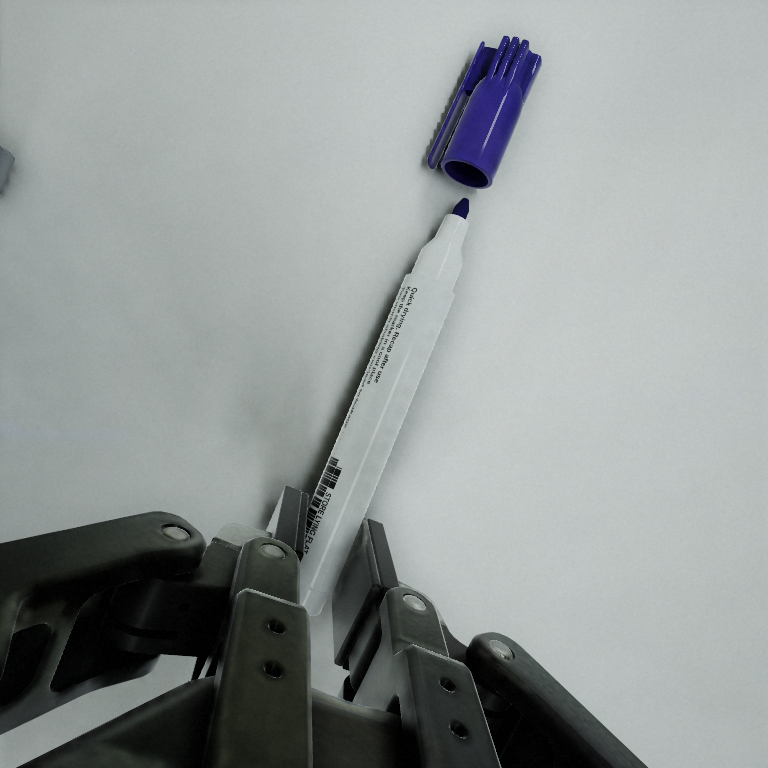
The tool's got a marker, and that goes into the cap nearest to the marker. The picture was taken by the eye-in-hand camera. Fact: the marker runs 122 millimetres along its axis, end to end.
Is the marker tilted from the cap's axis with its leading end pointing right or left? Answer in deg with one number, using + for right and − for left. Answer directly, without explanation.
-0.6
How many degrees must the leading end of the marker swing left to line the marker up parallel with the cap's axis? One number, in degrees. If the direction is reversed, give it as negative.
-0.6
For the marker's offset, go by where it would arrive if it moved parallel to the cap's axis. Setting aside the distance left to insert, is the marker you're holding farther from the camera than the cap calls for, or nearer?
Farther
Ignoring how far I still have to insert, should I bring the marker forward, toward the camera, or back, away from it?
I should bring it forward.
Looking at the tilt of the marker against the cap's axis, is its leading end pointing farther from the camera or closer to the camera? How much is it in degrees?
5.0 deg farther
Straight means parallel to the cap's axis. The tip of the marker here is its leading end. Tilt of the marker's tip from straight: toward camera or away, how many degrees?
Away, 5.0°
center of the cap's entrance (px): [466, 174]
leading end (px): [466, 198]
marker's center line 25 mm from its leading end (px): [434, 275]
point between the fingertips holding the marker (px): [320, 536]
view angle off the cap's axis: 66.1 deg
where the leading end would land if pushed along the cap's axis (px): [472, 183]
